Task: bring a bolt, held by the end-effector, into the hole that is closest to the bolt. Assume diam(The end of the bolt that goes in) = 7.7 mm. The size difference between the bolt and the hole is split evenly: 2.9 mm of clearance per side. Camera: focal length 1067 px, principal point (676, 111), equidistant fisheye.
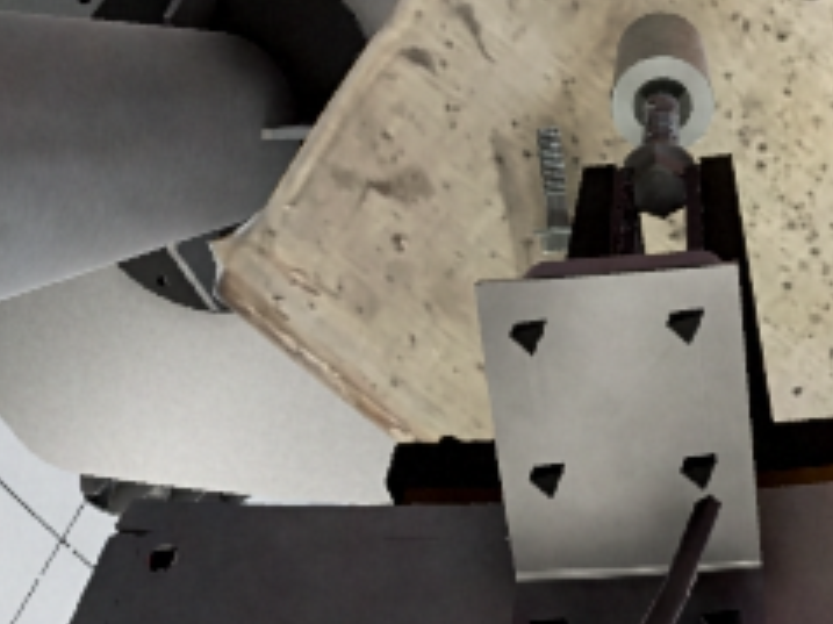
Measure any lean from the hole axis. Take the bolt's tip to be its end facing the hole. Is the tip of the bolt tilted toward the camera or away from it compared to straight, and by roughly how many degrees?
Toward the camera, 7.8°

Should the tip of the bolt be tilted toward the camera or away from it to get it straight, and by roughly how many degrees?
Away from the camera, 7.8°

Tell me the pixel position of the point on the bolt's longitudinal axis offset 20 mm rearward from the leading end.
(660, 151)

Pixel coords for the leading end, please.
(661, 108)

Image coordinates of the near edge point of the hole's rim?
(661, 77)

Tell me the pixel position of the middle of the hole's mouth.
(662, 106)

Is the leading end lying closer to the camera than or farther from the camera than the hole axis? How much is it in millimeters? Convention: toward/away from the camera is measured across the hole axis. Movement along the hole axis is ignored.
0.3 mm closer

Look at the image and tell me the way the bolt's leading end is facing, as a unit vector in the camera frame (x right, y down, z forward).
[0.00, -0.45, 0.90]

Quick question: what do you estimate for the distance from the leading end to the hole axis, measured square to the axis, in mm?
0.4
